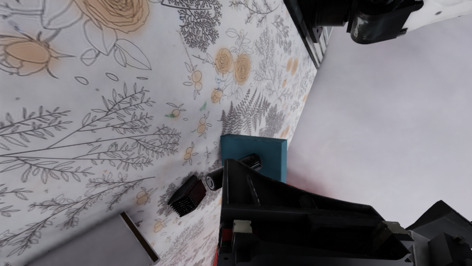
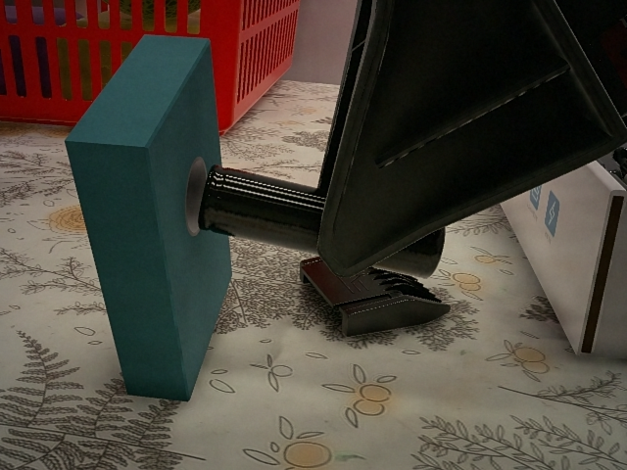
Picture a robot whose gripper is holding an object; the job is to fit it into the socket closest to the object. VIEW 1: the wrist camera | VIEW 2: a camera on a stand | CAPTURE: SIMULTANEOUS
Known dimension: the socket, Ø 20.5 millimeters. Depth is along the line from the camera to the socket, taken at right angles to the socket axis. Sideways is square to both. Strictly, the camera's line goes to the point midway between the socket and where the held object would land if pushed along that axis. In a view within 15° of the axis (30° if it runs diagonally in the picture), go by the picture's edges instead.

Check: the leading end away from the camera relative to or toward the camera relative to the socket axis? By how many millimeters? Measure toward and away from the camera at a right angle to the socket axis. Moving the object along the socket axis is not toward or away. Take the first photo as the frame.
6.7 mm toward

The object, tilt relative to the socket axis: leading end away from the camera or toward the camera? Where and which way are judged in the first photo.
toward
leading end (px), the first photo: (255, 159)
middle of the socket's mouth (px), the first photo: (254, 162)
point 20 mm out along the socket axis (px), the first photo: (246, 167)
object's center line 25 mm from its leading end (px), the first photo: (241, 167)
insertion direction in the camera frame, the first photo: [0.58, -0.17, 0.80]
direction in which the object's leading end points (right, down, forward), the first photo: [0.75, -0.22, 0.63]
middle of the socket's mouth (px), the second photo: (196, 196)
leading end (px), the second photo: (203, 196)
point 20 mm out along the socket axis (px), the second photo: (265, 202)
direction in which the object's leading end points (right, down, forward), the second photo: [-0.97, -0.22, -0.10]
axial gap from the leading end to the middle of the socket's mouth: 3.9 mm
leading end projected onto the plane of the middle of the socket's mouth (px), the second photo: (190, 194)
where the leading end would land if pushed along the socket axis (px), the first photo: (257, 158)

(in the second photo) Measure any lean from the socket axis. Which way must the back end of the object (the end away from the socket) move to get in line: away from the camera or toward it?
Toward it

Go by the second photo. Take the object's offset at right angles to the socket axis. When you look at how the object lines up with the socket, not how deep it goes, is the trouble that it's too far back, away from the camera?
No

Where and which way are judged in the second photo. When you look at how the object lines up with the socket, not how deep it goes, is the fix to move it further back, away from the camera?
Yes
